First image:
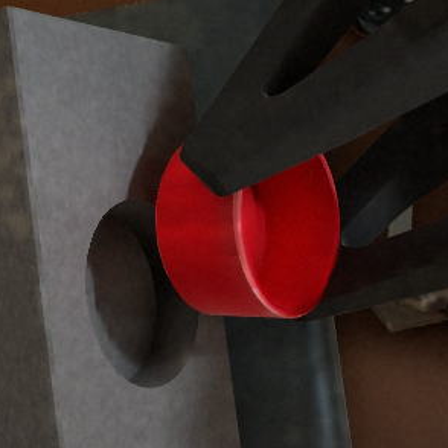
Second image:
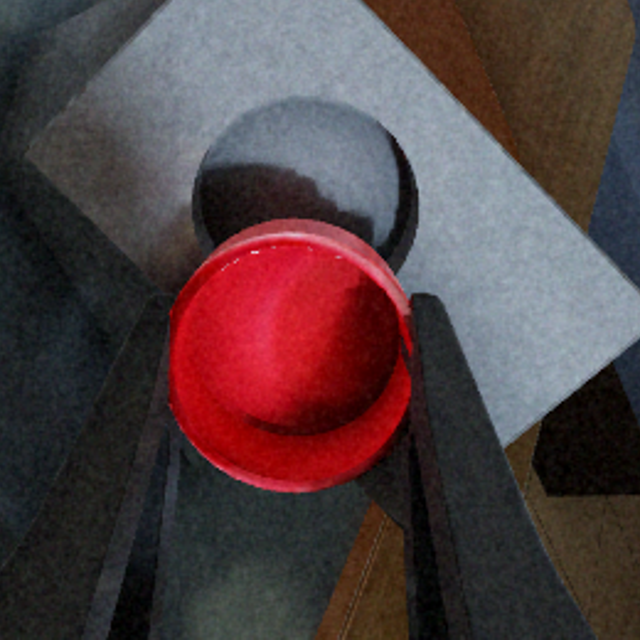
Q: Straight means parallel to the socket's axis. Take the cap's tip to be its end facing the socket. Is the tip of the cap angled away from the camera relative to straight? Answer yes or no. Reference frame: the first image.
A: yes

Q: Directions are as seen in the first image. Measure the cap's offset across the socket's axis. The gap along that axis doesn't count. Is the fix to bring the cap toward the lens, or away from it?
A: Toward the lens, 11.7 mm.

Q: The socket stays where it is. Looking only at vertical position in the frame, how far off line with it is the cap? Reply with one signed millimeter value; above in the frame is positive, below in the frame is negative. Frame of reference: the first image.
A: +9.8 mm

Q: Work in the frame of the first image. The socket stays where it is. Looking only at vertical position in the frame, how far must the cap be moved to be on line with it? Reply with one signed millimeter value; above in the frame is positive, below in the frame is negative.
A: -9.8 mm

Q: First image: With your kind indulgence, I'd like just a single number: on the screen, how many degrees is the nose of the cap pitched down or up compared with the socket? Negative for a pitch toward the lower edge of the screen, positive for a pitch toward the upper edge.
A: +4°

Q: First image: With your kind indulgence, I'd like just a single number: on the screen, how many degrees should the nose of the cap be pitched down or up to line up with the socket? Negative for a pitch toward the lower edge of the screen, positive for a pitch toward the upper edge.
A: -4°

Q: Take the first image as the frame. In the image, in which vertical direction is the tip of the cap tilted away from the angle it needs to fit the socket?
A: Up
